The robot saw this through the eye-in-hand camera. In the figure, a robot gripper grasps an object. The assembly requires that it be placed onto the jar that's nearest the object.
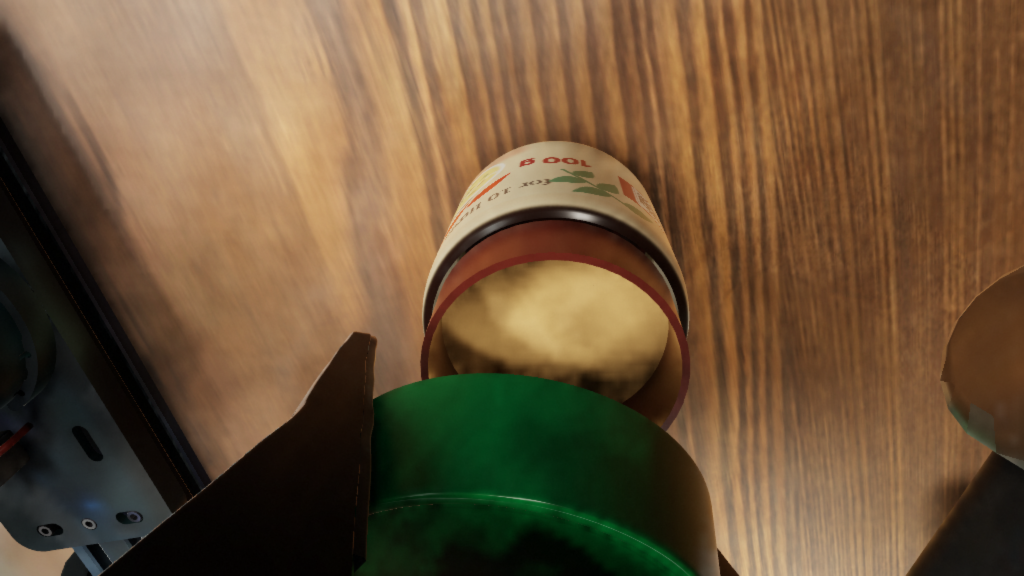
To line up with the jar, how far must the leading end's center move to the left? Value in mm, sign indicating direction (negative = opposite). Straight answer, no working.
-6.8

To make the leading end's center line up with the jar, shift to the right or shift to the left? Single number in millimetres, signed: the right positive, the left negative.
6.8

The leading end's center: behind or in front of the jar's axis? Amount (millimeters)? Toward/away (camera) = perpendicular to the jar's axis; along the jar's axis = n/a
4.7 mm behind

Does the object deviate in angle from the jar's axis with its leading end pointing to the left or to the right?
right

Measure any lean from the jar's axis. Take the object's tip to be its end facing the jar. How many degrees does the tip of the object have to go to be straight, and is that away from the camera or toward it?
10°, away from the camera

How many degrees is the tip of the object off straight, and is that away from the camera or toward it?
10°, toward the camera
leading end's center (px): (511, 514)
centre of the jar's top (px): (553, 375)
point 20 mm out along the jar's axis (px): (552, 434)
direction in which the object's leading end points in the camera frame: [0.11, -0.59, 0.80]
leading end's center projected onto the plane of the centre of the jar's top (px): (521, 391)
